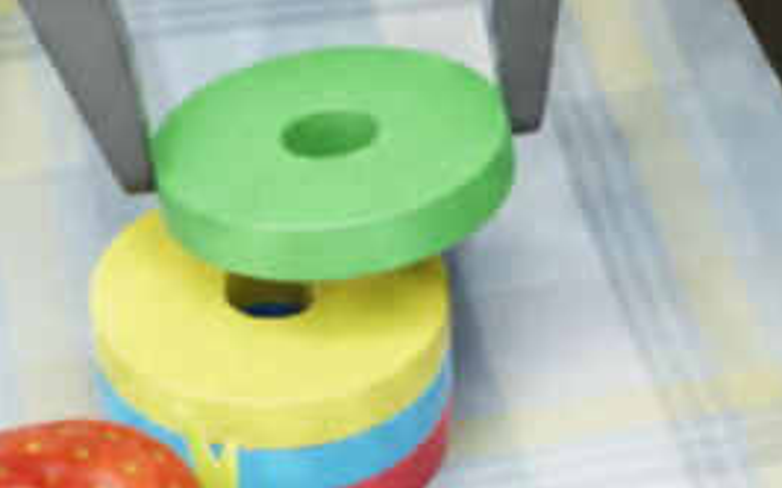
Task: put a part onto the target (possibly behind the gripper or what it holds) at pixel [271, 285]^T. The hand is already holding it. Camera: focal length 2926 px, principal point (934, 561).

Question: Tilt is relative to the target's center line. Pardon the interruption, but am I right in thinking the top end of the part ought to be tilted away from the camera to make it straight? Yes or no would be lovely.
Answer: No
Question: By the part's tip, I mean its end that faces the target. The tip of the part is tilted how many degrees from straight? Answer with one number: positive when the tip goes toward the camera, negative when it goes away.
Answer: +7.0°
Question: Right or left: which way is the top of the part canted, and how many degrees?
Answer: Left, 6.9 degrees
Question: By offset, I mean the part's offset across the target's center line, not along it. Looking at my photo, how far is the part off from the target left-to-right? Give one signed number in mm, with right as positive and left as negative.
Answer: +8.9 mm
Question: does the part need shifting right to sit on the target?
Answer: no
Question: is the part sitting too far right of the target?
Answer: yes
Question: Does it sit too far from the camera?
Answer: Yes.
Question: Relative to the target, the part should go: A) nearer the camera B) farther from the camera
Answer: A
